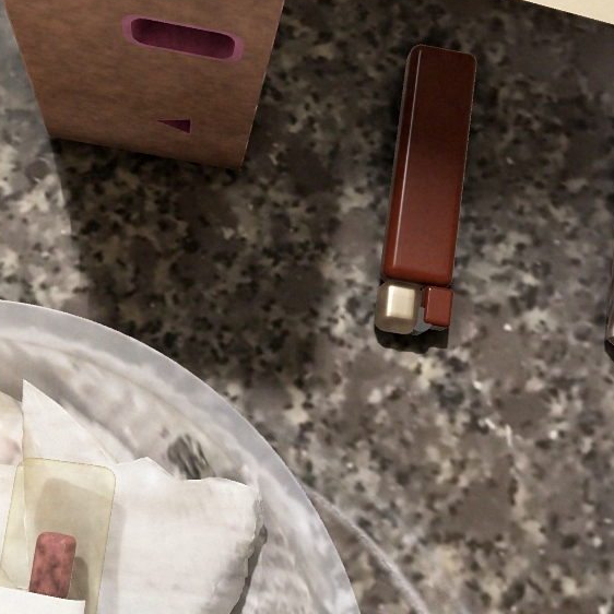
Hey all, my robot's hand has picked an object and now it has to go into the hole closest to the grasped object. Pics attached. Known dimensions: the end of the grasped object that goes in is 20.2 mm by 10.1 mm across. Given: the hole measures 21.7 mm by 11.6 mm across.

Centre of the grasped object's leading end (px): (68, 461)
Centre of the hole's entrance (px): (183, 39)
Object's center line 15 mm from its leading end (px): (55, 537)
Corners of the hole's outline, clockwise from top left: (130, 15), (236, 36), (232, 61), (132, 41)
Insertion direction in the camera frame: [0.15, -0.97, 0.20]
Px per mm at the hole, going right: 4.9
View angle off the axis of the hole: 64°
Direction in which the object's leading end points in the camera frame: [0.12, -0.98, 0.18]
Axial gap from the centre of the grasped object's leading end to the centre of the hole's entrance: 8.9 cm
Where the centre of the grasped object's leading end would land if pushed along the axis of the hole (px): (144, 58)
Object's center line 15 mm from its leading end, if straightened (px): (53, 537)
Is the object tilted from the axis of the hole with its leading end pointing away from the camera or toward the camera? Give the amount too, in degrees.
1° toward
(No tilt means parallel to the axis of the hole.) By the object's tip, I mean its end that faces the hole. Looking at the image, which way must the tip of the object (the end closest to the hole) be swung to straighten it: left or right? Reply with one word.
right
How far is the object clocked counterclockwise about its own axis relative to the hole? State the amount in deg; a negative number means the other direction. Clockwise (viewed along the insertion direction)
28
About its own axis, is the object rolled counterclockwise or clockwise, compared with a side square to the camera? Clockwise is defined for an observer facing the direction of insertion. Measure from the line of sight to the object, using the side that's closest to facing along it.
Counterclockwise
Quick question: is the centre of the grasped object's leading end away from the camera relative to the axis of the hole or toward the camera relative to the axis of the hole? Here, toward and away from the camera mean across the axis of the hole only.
Away
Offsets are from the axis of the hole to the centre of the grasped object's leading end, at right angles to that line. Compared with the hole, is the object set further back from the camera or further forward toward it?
Further back
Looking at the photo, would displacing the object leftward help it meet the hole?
No
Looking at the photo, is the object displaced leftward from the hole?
Yes
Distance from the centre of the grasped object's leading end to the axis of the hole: 1.5 cm
